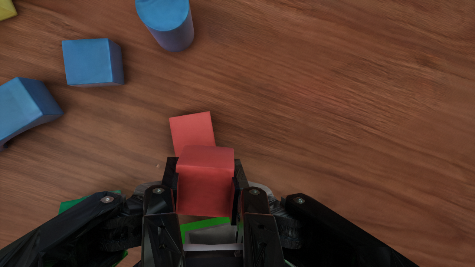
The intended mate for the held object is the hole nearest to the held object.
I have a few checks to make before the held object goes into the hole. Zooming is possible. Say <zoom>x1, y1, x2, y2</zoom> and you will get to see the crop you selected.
<zoom>150, 67, 350, 267</zoom>
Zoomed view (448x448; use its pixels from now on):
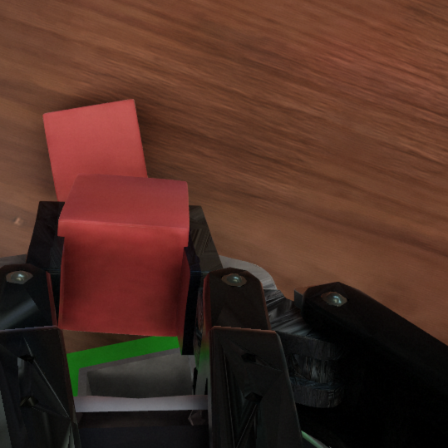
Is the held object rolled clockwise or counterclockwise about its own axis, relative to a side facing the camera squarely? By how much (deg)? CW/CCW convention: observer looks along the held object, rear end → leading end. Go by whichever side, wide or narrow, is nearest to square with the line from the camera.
Clockwise, 2.6 deg
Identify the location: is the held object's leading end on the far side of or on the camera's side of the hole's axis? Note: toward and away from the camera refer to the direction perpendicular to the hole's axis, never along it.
Camera's side
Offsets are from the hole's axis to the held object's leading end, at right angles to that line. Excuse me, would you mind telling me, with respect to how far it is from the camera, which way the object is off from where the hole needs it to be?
Too near the camera
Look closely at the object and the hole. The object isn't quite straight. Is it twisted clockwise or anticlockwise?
clockwise
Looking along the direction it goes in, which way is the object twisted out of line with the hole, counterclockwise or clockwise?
It's twisted 6.8° clockwise out of line.
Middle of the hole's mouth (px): [140, 395]
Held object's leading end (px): [121, 300]
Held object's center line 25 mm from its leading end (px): [127, 210]
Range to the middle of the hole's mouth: 19.0 cm
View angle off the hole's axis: 52.5 deg
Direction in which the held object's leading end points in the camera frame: [-0.09, 0.95, 0.31]
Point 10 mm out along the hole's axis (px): [134, 364]
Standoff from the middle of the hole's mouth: 31 mm
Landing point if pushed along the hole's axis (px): [140, 399]
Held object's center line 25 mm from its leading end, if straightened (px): [104, 211]
